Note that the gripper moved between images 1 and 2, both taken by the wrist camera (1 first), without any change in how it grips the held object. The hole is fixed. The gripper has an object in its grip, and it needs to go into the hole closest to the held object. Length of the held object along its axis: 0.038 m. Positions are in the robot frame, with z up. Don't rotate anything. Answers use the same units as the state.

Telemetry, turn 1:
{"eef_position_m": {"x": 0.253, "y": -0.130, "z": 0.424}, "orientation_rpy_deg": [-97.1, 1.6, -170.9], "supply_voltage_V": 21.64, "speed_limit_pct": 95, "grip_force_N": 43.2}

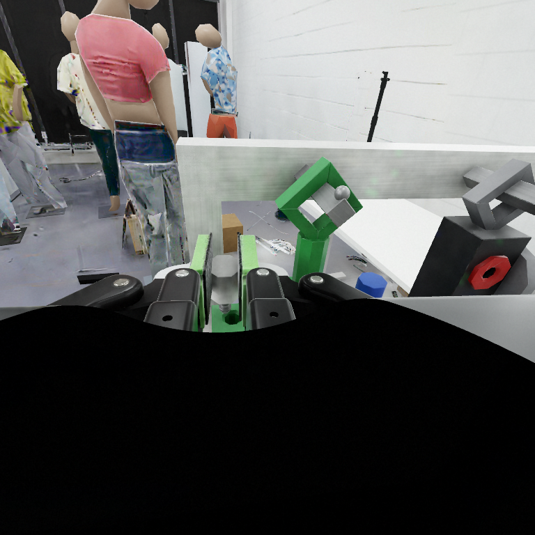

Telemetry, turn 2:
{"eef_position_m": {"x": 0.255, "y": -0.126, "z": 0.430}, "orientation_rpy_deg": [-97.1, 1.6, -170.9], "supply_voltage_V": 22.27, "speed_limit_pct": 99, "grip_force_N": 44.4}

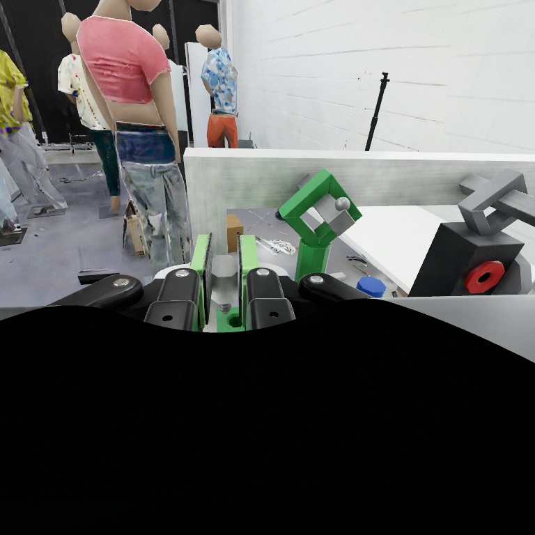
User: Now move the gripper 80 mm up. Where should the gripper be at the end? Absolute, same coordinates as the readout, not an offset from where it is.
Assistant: {"x": 0.255, "y": -0.126, "z": 0.510}
